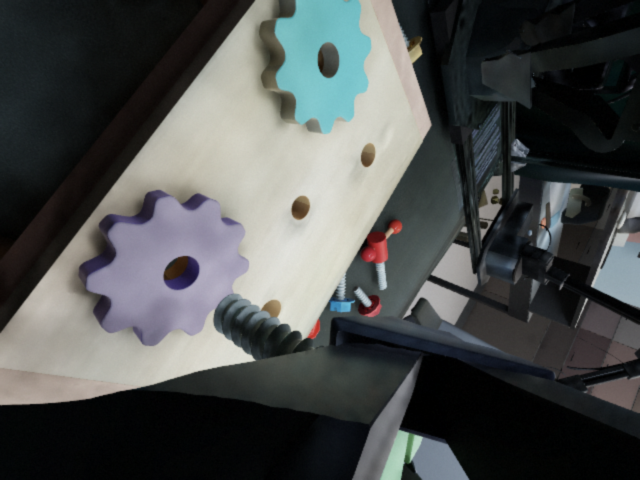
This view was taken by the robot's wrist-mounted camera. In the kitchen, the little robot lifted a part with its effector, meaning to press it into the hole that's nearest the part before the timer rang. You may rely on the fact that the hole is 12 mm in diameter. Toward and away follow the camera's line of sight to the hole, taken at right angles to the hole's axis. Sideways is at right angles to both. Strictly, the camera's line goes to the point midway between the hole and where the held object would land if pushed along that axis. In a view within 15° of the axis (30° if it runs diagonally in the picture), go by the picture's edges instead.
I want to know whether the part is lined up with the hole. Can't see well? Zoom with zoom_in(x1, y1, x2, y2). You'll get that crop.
zoom_in(130, 180, 320, 370)
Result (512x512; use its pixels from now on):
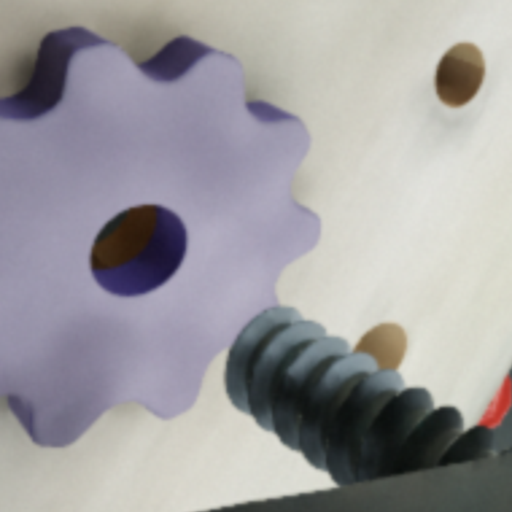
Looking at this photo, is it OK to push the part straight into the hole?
Not yet. Swing the part's back end 4° toward the bottom of the picture and 3° toward the viewer, pivoting on its leading end. Move the part 3.1 mm toward the viewer. Then push it straight in.
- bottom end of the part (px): [261, 347]
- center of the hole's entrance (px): [140, 251]
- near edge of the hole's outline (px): [107, 223]
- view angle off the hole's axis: 34°
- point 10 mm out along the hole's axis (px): [178, 283]
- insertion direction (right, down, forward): [-0.71, -0.31, 0.64]
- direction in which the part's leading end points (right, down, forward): [-0.76, -0.29, 0.58]
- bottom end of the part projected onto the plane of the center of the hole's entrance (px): [159, 262]
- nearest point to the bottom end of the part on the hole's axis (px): [242, 336]
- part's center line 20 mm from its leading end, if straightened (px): [373, 440]
